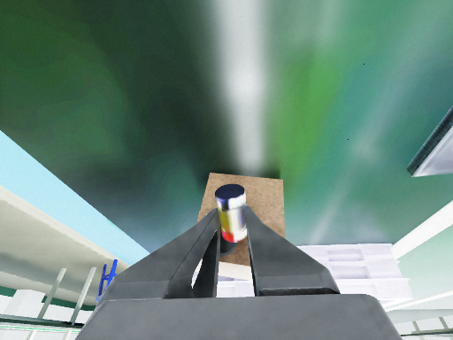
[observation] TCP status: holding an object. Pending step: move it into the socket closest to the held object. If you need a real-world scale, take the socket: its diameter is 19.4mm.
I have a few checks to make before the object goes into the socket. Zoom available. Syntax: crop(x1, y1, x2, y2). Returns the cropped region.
crop(180, 160, 300, 280)
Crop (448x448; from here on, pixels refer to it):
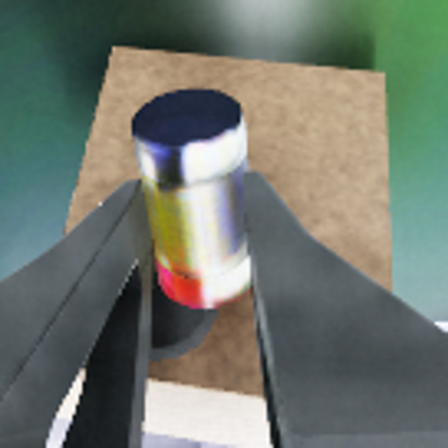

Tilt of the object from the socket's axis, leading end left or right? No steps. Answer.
Right

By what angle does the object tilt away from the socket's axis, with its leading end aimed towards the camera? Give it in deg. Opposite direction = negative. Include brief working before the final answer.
Leading end at [208, 271]
30 mm back along its center line: [188, 134]
If it were straight, that would be at [208, 190]
The difference has a component of 65.5 px farther from the camera
At about 5.39 px/mm, that's 65.5 / 5.39 = 12.2 mm
Its back end leans asin(12.2 / 30) = 24° that way, so its leading end points closer to the camera
Answer: 24
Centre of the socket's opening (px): [158, 295]
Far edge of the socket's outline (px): [156, 247]
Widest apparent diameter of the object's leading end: 102 px
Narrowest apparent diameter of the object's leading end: 72 px
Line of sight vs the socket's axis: 22 degrees
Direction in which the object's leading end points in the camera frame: [0.13, 0.90, 0.43]
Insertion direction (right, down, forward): [0.04, 0.65, 0.76]
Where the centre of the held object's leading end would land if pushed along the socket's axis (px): [208, 288]
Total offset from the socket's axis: 9.9 mm
